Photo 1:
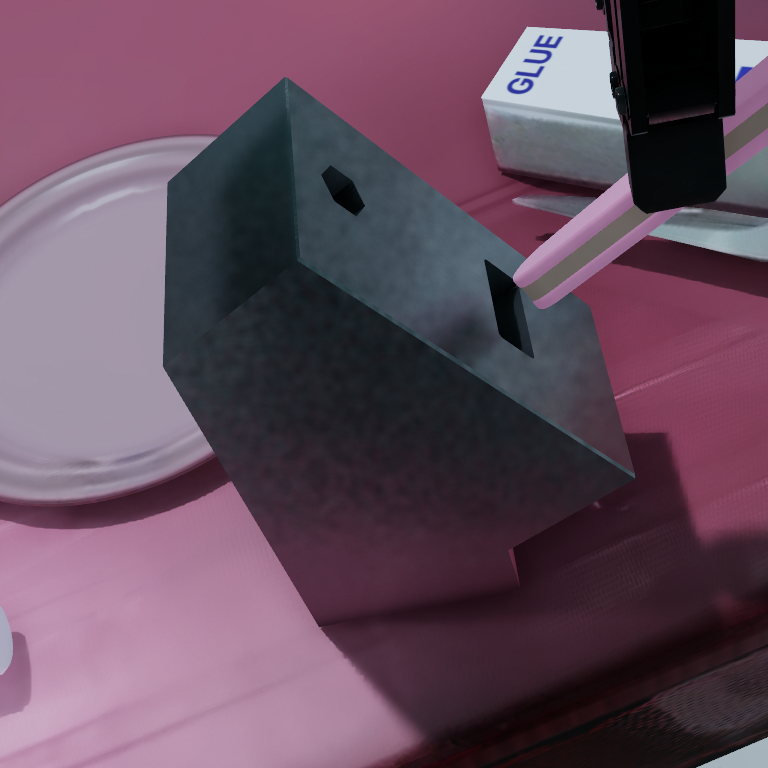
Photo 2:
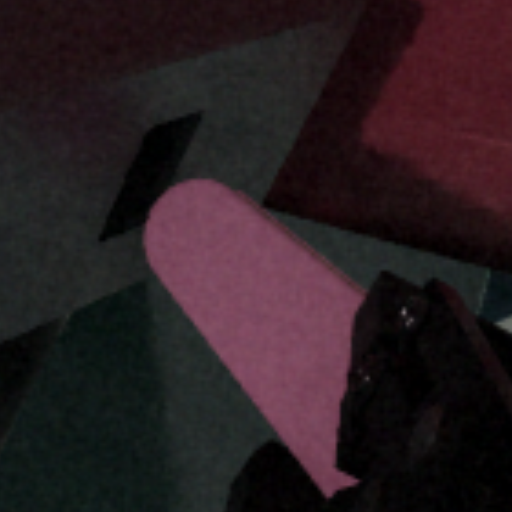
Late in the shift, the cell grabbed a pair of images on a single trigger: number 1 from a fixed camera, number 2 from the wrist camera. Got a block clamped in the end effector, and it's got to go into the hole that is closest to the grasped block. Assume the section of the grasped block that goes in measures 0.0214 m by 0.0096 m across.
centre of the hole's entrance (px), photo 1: (508, 308)
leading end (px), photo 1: (526, 291)
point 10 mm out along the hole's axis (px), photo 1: (543, 284)
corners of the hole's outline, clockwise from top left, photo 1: (483, 257), (517, 282), (535, 360), (499, 335)
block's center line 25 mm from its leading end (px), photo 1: (610, 224)
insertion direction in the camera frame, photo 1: [-0.72, 0.49, 0.49]
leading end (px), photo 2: (171, 202)
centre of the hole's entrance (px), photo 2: (150, 177)
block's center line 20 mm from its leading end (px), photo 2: (256, 291)
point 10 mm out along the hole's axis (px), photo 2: (192, 220)
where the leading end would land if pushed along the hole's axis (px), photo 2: (146, 176)
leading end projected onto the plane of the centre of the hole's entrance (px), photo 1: (506, 304)
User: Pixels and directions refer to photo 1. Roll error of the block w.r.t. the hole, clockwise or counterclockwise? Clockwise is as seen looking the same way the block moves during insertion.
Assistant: clockwise
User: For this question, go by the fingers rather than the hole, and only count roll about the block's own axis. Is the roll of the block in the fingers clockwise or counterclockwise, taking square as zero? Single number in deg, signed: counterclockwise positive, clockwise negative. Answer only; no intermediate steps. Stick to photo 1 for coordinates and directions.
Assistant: -19
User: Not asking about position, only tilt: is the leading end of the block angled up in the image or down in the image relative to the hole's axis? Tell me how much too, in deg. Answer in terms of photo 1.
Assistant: 4° down
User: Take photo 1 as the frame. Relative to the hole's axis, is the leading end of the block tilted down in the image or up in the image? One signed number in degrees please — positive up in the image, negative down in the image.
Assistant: -4
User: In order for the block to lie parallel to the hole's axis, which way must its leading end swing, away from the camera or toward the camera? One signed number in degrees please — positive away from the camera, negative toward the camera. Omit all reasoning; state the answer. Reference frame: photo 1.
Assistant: -1
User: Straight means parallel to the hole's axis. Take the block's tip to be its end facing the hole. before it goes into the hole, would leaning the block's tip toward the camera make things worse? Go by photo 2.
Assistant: no
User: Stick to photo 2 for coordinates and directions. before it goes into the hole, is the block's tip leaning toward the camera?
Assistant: no
